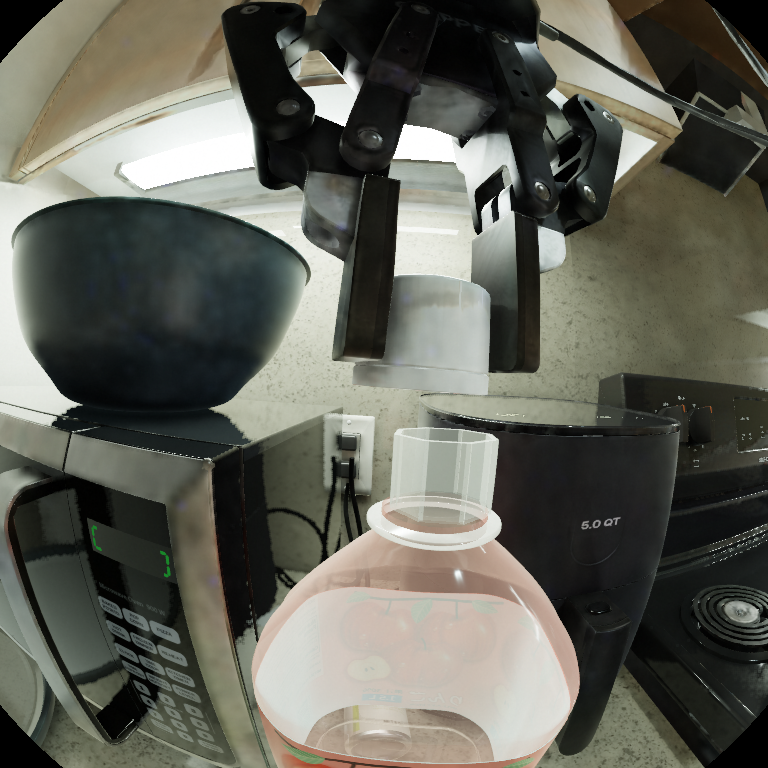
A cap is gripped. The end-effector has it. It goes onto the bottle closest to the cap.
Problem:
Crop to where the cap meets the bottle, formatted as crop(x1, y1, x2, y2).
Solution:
crop(300, 170, 590, 460)
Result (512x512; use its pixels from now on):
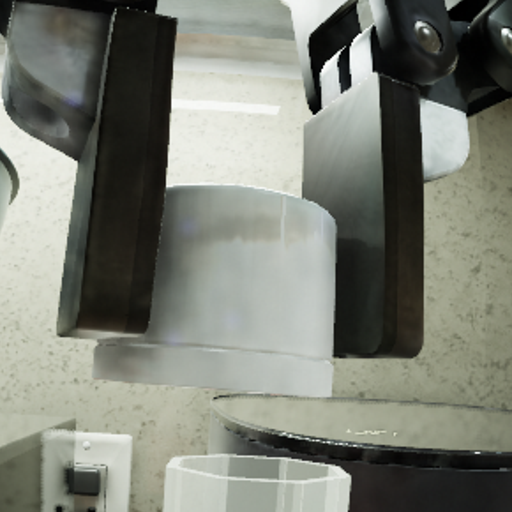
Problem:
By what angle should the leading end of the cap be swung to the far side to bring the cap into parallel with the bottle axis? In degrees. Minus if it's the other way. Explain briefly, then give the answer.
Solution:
Leading end at (211, 388)
20 mm back along its center line: (222, 237)
If it were straight, that would be at (218, 236)
The difference has a component of 0.1 px to the near side
At about 1.8 px/mm, that's 0.1 / 1.8 = 0.1 mm
Its rear end leans asin(0.1 / 20) = 0° that way
=> 0
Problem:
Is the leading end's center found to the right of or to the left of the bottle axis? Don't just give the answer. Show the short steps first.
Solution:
Leading end at (211, 388), bottle at (258, 467)
Gap along the axis ≈ 10.0 mm
Pushed straight on, it lands at (207, 465)
Its miss has a component of 51.5 px left
Scale that way ≈ 7.6 px/mm
Offset = 51.5 / 7.6 = 6.8 mm
=> Left
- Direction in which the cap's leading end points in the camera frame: [-0.08, 1.00, 0.01]
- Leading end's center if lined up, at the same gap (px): (263, 391)
